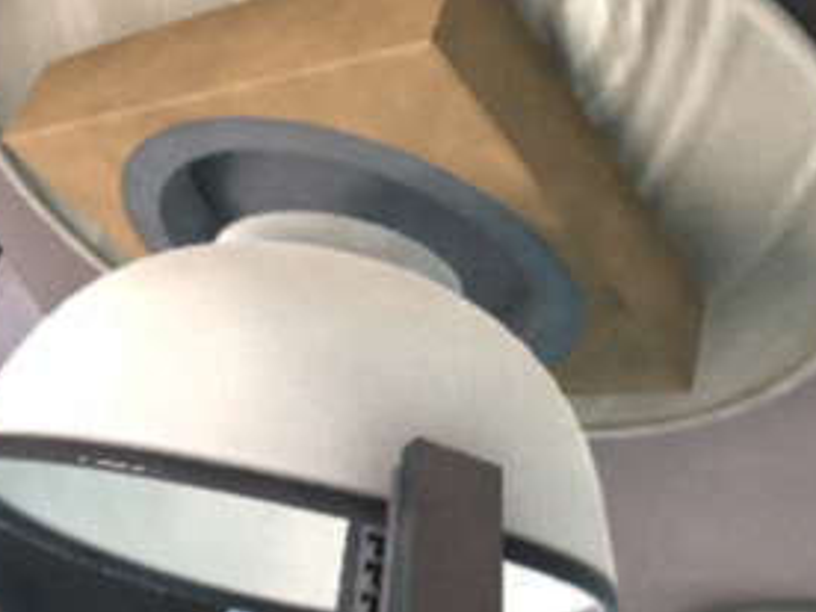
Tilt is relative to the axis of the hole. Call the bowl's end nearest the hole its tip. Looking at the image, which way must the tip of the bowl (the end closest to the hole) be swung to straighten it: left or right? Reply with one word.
right
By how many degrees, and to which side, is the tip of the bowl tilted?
7.3° to the left
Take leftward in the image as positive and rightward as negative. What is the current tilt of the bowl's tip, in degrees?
7.3°
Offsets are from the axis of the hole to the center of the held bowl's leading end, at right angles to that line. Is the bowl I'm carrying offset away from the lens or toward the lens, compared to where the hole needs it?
It's offset toward the lens.
